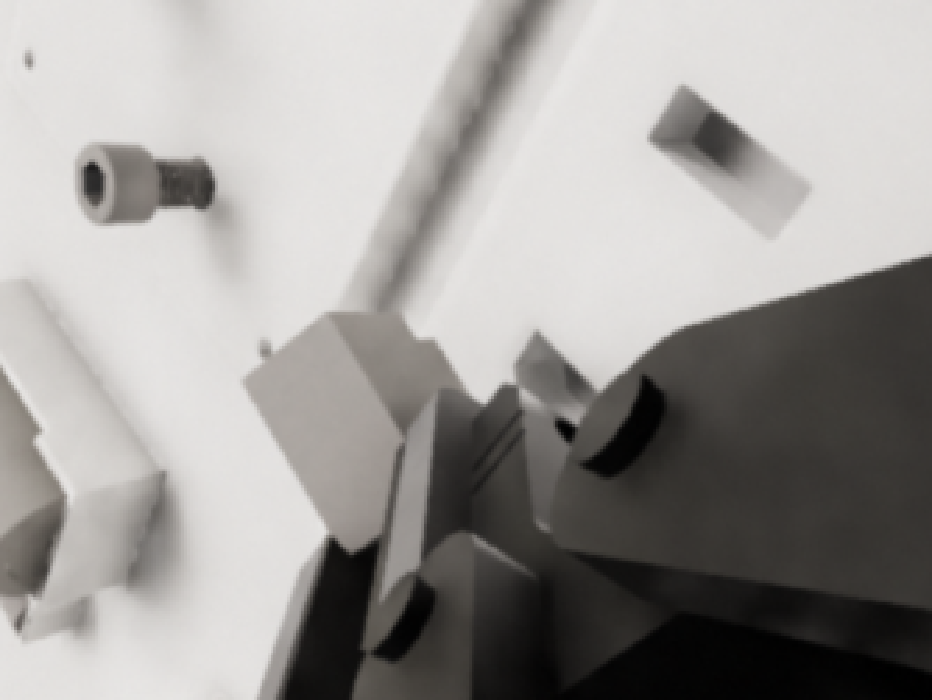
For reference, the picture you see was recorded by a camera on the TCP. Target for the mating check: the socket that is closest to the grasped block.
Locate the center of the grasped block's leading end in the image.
[444, 412]
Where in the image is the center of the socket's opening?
[564, 405]
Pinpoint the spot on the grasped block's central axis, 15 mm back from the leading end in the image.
[387, 424]
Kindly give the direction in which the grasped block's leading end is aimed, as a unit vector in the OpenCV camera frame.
[0.35, -0.05, 0.94]
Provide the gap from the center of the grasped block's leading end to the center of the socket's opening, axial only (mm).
14.5 mm
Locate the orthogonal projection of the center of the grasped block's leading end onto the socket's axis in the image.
[491, 428]
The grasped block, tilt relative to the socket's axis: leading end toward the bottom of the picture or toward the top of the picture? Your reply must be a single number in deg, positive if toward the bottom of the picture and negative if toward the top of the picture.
+1
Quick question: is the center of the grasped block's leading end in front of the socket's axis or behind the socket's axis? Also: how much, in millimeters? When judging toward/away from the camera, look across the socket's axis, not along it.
behind, 6.7 mm
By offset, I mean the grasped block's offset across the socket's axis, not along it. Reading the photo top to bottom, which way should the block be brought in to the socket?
Toward the bottom
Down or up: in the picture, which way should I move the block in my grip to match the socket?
down
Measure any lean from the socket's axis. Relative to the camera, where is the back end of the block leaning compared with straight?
Toward the camera
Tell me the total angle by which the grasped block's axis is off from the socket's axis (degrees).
20°
